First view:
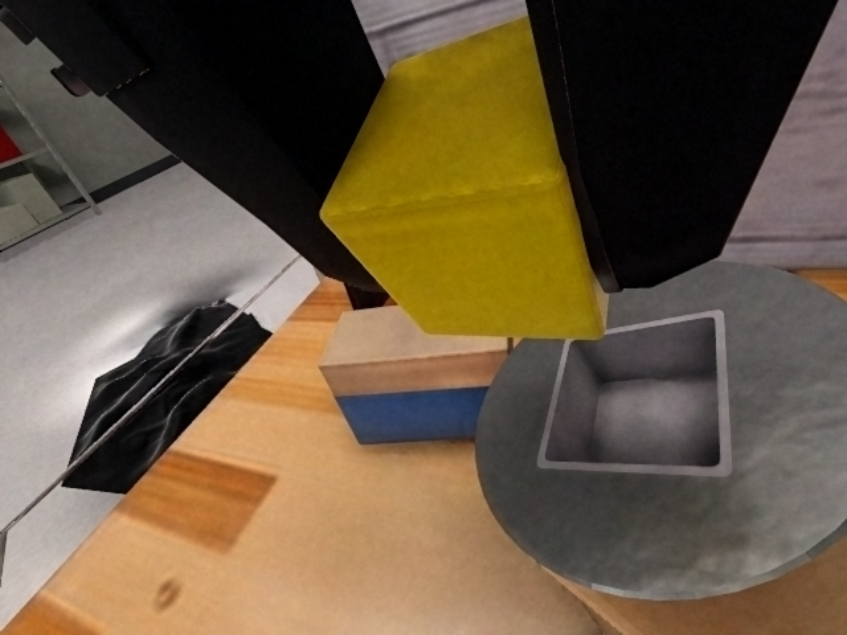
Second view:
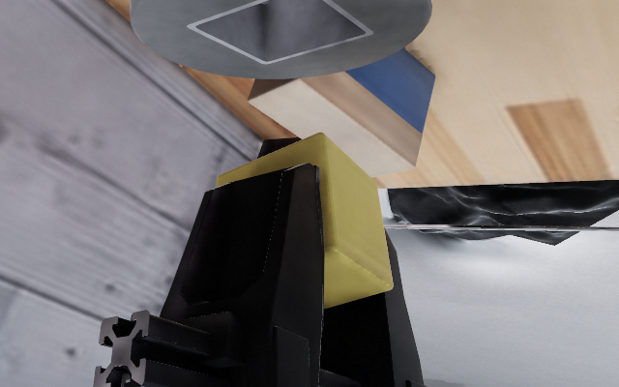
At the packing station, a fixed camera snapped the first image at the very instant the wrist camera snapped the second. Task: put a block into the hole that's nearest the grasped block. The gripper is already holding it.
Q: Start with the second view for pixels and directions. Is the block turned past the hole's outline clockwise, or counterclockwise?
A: clockwise
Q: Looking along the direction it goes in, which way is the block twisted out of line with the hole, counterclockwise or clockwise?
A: It's twisted 2° clockwise out of line.
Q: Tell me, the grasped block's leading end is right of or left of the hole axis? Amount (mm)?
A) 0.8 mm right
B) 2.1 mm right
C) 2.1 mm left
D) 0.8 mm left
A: B
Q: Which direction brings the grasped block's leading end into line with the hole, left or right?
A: left
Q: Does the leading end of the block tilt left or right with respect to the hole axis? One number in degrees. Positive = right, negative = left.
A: -2
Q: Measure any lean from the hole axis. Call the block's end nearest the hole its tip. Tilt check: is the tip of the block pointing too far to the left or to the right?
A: left
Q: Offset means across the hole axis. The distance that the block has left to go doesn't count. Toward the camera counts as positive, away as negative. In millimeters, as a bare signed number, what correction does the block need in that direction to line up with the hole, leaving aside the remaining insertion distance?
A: 0.8
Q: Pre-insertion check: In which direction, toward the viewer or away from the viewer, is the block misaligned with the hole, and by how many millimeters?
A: Away from the viewer, 0.8 mm
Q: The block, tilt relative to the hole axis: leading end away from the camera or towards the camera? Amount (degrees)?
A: 22° away
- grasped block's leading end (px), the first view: (521, 259)
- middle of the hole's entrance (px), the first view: (628, 389)
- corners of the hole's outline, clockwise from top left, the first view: (570, 340), (715, 315), (720, 467), (543, 461)
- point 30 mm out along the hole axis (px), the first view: (555, 283)
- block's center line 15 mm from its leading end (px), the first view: (491, 192)
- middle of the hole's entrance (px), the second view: (283, 30)
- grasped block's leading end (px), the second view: (298, 178)
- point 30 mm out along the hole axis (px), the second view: (288, 147)
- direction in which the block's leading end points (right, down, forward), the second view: [-0.08, -0.86, 0.51]
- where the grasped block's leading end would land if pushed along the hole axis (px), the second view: (291, 31)
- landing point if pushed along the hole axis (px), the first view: (618, 395)
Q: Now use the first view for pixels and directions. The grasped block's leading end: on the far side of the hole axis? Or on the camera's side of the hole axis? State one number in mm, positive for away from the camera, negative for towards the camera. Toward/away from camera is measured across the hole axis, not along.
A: -0.2
